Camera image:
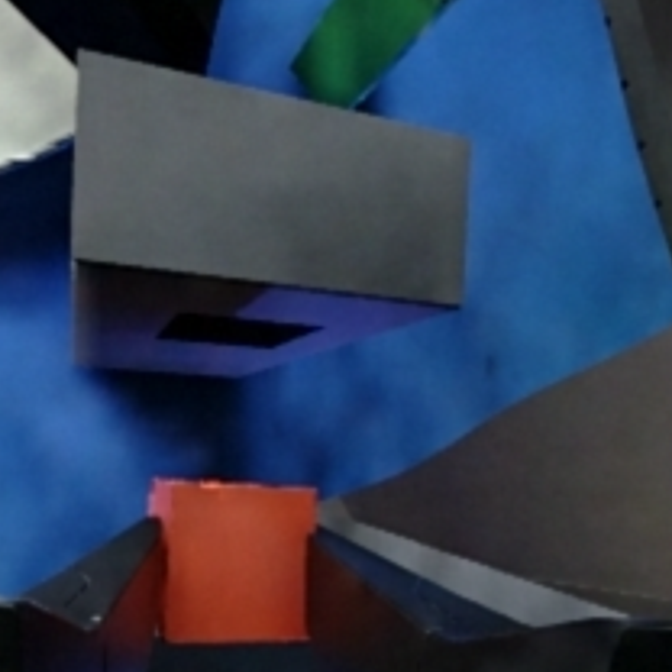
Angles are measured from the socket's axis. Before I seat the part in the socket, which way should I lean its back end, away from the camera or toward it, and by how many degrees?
Away from the camera, by 5.0 degrees.

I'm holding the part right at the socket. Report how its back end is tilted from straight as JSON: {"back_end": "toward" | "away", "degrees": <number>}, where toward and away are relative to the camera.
{"back_end": "toward", "degrees": 5.0}
